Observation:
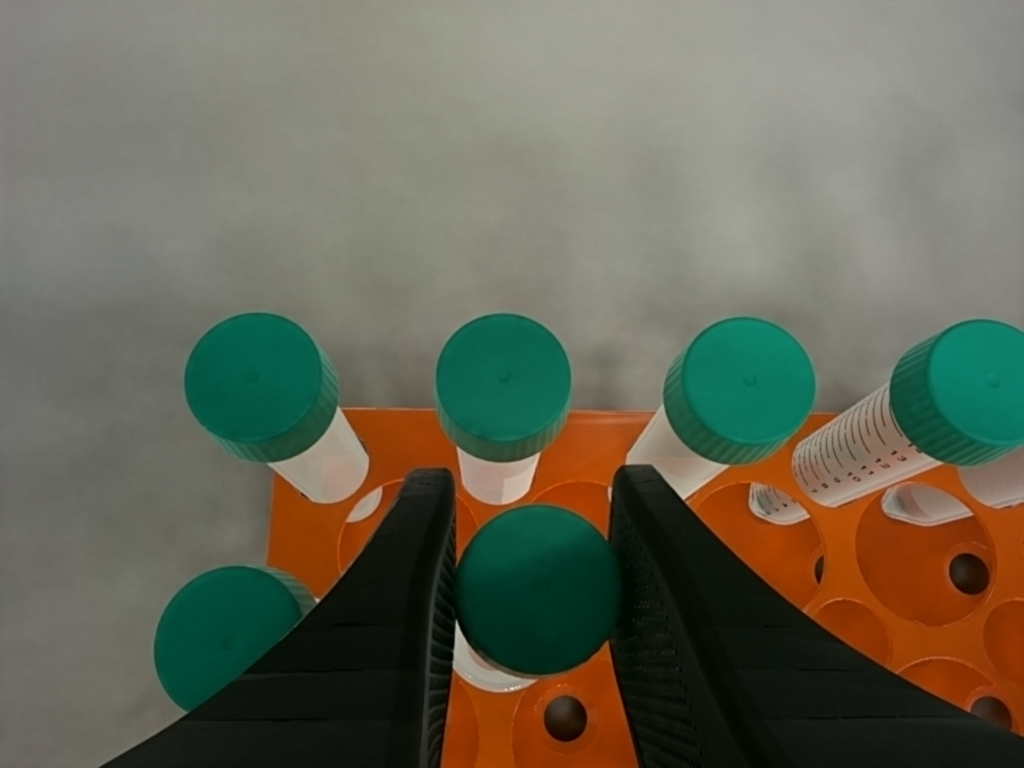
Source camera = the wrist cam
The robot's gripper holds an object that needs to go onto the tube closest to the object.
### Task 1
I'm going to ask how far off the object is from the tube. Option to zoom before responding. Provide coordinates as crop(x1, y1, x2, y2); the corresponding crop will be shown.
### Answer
crop(390, 430, 690, 730)
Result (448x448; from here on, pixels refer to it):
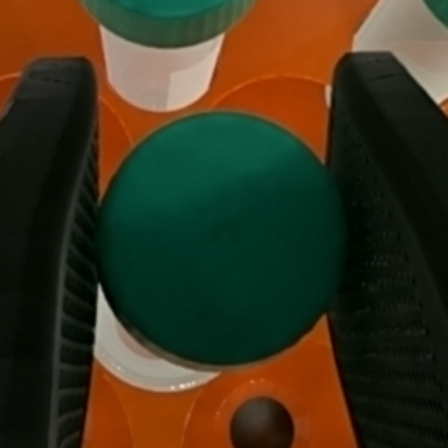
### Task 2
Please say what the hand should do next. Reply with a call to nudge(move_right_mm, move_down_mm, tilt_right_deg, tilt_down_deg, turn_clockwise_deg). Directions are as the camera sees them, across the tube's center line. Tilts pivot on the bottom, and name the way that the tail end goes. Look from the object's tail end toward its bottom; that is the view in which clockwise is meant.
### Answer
nudge(-4.2, 4.2, 0, 0, 0)
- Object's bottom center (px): (216, 242)
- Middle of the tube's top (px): (166, 294)
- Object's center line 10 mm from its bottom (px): (222, 234)
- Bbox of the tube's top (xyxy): [74, 202, 256, 392]
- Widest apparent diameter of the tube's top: 190 px
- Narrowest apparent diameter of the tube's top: 181 px
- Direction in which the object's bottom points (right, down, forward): [-0.02, 0.29, 0.96]
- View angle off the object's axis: 5 deg
